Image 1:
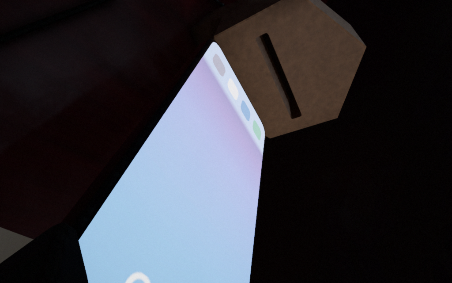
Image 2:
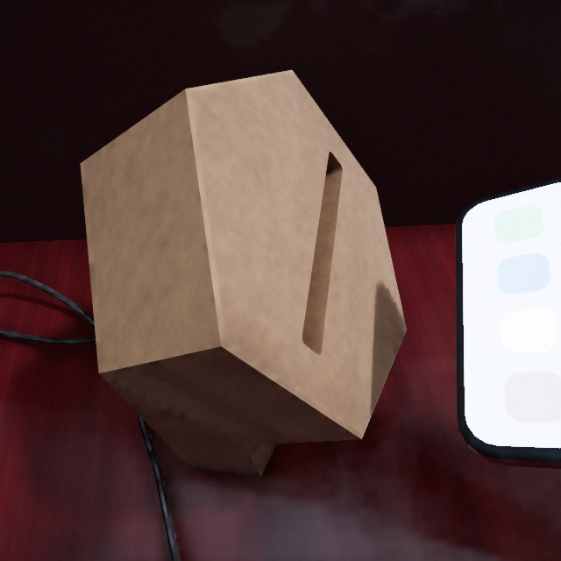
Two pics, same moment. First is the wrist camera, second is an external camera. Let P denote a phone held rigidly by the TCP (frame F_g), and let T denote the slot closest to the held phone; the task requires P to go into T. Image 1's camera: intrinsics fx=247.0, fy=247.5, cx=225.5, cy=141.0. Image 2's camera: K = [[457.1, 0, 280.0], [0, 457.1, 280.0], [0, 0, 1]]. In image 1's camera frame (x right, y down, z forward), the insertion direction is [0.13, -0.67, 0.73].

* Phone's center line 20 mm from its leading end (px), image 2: (540, 307)

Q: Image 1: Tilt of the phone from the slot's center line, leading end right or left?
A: Right
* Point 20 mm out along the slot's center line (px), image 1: (281, 94)
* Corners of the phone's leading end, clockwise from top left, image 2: (453, 214), (462, 230), (465, 446), (454, 436)
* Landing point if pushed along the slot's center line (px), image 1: (241, 67)
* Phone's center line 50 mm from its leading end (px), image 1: (223, 135)
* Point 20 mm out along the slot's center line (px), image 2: (384, 219)
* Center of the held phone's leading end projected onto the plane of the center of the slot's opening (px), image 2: (356, 336)

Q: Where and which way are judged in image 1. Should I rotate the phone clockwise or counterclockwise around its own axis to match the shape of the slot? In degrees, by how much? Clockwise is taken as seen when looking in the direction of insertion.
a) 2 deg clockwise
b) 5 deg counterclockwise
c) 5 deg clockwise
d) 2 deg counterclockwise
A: a

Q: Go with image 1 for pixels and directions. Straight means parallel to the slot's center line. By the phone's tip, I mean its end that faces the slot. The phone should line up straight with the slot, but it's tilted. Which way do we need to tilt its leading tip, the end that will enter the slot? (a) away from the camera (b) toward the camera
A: b

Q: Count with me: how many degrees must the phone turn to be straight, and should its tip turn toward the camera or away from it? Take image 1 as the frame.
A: 3 degrees, toward the camera.
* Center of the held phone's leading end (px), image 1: (237, 89)
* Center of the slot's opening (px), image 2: (325, 239)
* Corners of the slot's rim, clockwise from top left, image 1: (254, 38), (267, 32), (302, 115), (291, 119)
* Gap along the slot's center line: 31.9 mm
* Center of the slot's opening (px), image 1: (280, 81)

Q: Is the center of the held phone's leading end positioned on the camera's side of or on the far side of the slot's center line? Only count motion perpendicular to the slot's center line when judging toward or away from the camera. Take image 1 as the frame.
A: Camera's side

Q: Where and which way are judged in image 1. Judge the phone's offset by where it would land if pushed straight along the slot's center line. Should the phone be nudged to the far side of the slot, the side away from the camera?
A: Yes
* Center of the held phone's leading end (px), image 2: (459, 317)
